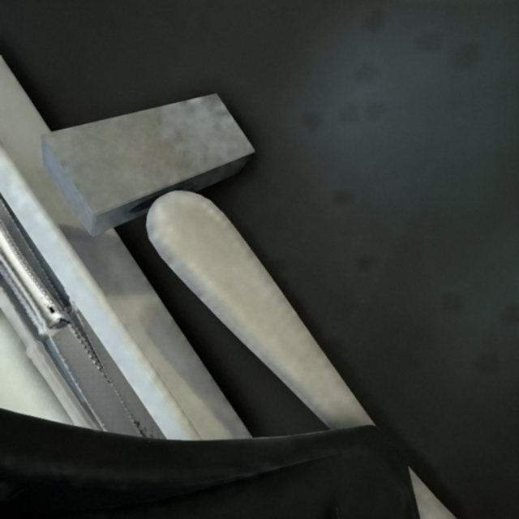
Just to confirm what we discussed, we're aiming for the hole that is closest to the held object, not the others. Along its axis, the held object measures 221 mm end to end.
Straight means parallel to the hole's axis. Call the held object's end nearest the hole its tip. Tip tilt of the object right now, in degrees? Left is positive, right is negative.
+5.9°
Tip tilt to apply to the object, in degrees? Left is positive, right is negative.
-5.9°
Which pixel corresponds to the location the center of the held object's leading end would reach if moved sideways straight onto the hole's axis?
(169, 203)
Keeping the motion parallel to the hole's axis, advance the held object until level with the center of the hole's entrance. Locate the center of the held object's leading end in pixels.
(157, 188)
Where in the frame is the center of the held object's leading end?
(162, 196)
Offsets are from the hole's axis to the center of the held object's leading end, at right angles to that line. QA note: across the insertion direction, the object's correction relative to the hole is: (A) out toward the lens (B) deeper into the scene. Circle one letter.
B
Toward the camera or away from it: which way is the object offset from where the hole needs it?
Toward
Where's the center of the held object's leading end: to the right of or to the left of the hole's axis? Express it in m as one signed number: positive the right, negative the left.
0.000
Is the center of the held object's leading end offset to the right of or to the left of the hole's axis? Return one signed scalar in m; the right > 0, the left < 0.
0.000
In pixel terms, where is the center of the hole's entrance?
(164, 196)
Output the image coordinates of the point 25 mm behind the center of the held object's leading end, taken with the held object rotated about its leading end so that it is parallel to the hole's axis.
(218, 279)
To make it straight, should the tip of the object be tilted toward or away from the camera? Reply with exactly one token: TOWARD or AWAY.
TOWARD
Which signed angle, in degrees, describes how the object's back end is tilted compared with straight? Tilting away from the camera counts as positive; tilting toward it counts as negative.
-2.0°
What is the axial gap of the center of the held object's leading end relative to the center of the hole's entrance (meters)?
0.002
